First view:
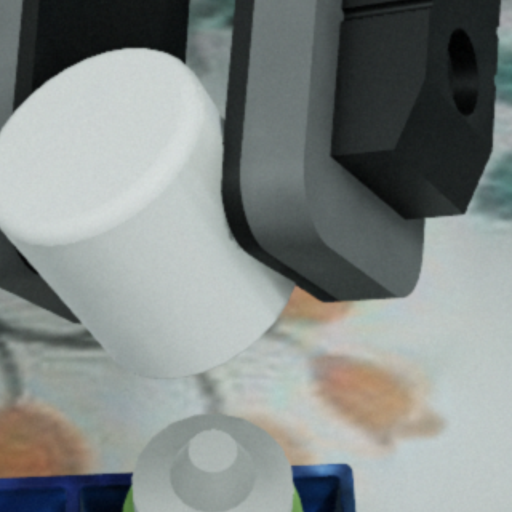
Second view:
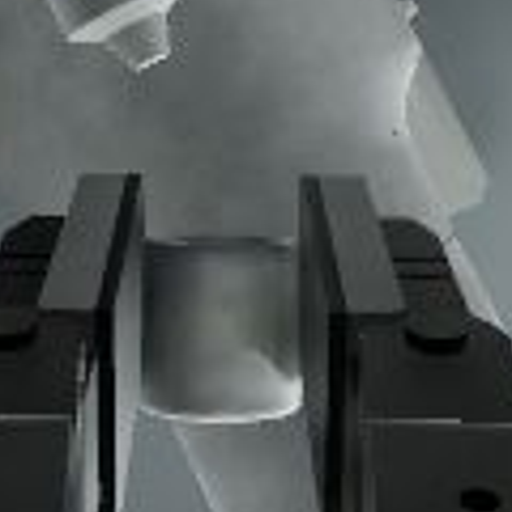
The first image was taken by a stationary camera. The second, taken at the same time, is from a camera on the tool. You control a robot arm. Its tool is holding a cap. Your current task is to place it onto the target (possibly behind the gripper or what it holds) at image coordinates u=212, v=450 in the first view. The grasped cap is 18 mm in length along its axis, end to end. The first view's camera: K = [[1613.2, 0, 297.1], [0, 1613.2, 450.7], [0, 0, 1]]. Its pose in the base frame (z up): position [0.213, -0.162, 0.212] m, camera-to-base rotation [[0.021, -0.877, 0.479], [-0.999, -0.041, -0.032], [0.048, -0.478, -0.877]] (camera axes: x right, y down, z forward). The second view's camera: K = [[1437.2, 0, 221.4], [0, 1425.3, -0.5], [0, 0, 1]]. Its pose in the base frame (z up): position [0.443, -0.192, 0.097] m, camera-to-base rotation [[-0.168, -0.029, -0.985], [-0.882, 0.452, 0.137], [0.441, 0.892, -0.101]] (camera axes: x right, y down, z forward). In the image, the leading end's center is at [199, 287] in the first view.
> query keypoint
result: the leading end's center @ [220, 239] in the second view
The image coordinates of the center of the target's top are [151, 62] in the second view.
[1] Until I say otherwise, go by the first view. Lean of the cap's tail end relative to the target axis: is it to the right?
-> No
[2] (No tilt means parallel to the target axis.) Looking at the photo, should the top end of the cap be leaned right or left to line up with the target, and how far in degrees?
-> Right, 26°
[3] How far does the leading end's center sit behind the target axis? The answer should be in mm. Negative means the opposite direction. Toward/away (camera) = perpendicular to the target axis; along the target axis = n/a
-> 3.1
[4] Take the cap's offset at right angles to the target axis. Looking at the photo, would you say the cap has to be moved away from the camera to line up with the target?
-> No
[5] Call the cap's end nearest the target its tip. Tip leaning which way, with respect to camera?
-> Toward the camera.
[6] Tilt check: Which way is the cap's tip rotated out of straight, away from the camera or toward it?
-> The tip is rotated 7° toward the camera.
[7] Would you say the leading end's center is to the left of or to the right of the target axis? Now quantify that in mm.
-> Left, 1.1 mm
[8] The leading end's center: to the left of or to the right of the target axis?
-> Left
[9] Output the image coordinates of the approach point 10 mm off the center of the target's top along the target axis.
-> [213, 394]
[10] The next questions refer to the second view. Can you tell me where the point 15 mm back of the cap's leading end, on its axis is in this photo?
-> [218, 377]
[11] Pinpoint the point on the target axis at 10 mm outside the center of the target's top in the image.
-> [190, 140]
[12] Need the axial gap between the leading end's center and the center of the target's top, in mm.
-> 21.4 mm
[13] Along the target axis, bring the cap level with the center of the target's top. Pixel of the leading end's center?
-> [136, 67]
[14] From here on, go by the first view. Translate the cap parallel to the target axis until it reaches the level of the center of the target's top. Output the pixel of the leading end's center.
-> [200, 420]
